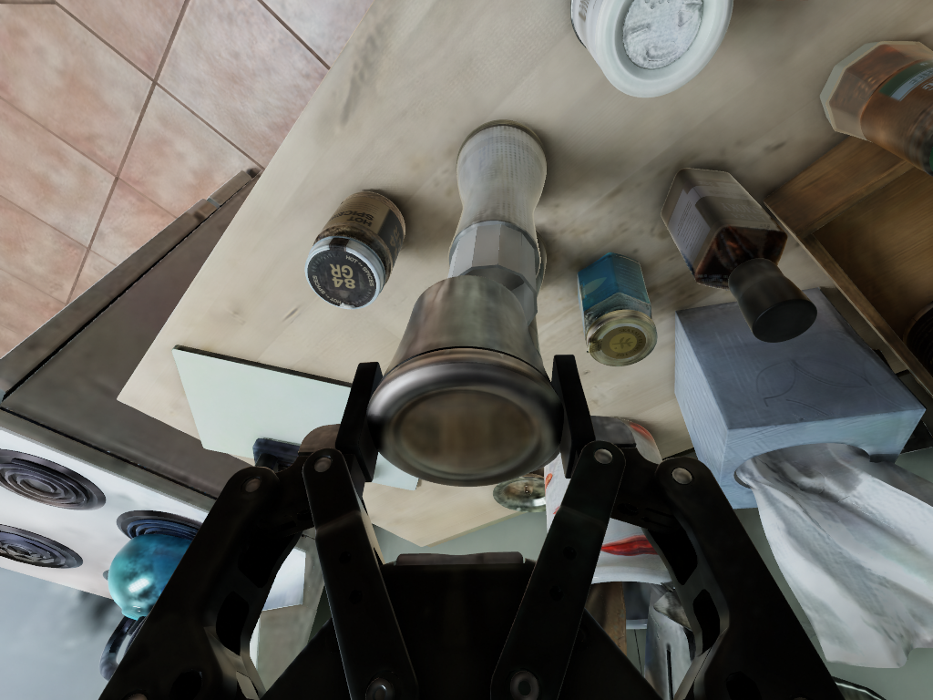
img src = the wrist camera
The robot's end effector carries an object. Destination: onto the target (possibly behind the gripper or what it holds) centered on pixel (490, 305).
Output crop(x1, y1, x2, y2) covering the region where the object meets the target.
crop(330, 160, 650, 480)
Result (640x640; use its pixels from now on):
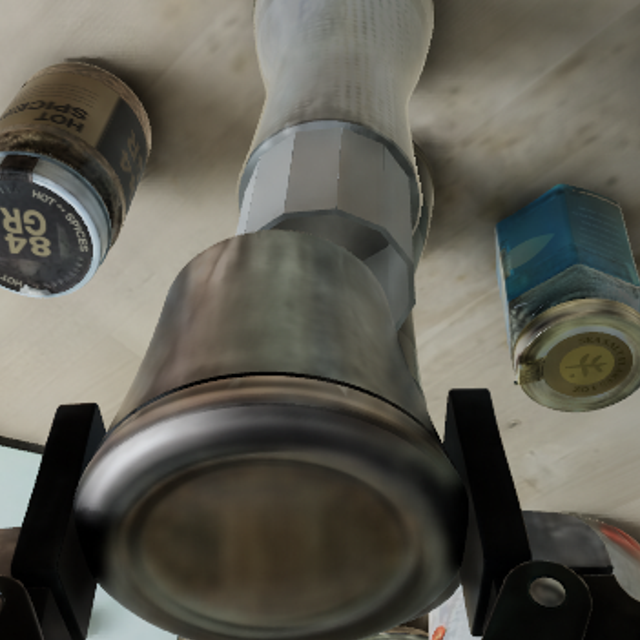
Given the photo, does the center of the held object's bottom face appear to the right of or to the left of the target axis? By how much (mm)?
9.0 mm left
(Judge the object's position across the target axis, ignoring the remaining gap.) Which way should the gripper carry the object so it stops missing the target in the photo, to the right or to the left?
It should carry it to the right.
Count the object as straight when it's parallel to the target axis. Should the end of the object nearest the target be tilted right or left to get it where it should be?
right
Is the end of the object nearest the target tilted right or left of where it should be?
left
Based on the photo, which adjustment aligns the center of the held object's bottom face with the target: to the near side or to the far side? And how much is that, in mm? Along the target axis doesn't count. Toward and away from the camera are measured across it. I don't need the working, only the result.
0.0 mm
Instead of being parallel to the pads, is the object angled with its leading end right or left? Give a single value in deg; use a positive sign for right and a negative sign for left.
0
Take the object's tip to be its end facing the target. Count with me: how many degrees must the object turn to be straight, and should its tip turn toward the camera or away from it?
2 degrees, toward the camera.
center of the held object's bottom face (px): (276, 325)
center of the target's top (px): (321, 290)
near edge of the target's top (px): (331, 208)
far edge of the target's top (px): (312, 361)
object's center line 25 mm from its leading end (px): (274, 404)
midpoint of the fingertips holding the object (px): (274, 410)
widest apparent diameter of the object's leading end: 227 px
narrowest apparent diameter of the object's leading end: 179 px
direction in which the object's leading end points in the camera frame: [0.02, -0.66, 0.75]
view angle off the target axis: 37°
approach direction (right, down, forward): [0.09, -0.68, 0.73]
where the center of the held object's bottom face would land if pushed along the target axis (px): (281, 286)
